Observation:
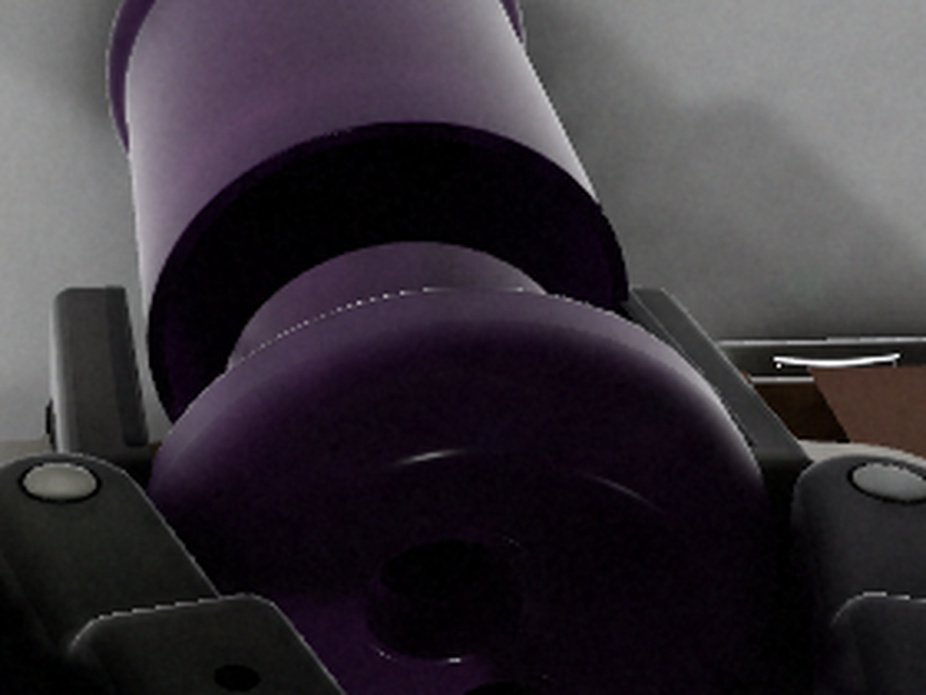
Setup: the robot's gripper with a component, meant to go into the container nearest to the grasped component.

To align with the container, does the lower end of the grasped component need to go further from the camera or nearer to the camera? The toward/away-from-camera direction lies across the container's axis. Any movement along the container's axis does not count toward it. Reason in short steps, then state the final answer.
Leading end at [398, 388], container at [387, 333]
Gap along the axis ≈ 11.5 mm
Pushed straight in, it lands at [377, 310]
Its miss has a component of 24.2 px nearer to the camera
Scale that way ≈ 9.25 px/mm
Offset = 24.2 / 9.25 = 2.6 mm
So: further
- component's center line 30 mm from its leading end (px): [467, 655]
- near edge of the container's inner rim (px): [335, 146]
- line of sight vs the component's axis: 39°
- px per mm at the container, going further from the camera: 9.2
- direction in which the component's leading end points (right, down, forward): [-0.02, -0.53, 0.84]
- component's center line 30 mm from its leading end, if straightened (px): [470, 648]
